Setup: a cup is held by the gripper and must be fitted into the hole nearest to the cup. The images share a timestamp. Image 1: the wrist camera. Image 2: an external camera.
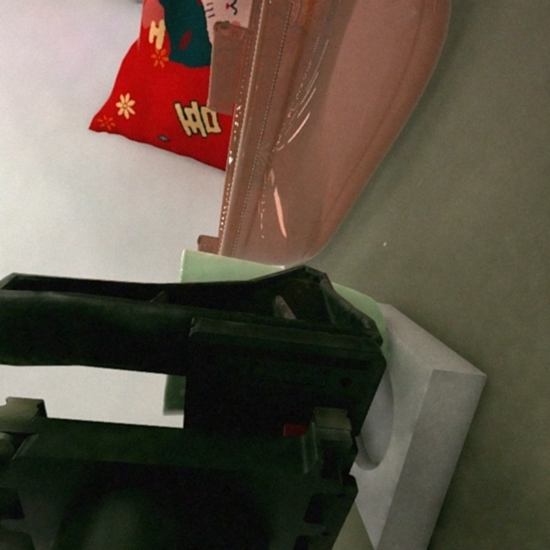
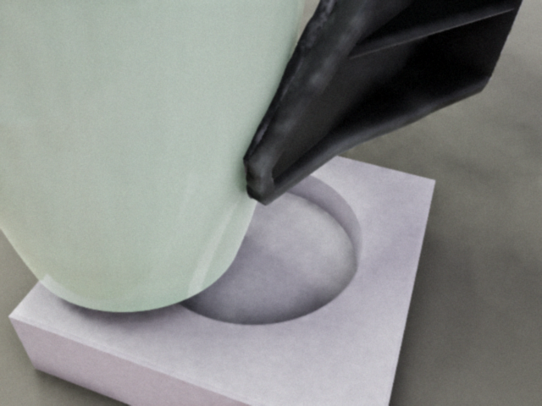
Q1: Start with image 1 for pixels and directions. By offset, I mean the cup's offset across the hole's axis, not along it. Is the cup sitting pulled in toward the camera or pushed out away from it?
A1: Pushed out away from the camera, 1.5 mm.
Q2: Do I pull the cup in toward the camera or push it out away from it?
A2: Pull it in toward the camera, 1.5 mm.
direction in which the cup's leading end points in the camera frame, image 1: [0.96, 0.13, 0.25]
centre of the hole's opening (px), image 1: (364, 405)
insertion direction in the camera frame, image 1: [0.97, 0.16, 0.17]
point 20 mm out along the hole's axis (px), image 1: (328, 401)
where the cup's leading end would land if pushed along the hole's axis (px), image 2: (139, 241)
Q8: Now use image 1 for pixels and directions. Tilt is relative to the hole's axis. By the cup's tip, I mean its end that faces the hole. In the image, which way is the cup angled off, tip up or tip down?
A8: Tip up
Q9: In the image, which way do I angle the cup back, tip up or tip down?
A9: Tip down
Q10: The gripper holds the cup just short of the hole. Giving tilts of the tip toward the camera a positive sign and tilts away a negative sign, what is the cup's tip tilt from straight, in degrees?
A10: -4°
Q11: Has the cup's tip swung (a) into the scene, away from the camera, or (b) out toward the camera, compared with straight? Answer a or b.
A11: a
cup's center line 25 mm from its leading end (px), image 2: (130, 158)
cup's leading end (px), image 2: (138, 234)
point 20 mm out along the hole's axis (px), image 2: (254, 178)
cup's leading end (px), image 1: (361, 345)
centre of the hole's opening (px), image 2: (253, 231)
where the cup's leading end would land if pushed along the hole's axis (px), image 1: (366, 345)
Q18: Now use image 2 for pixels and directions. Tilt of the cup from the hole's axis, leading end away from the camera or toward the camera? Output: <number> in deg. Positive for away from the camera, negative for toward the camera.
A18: -4
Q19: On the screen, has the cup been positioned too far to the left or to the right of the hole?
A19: It has been positioned too far to the left.
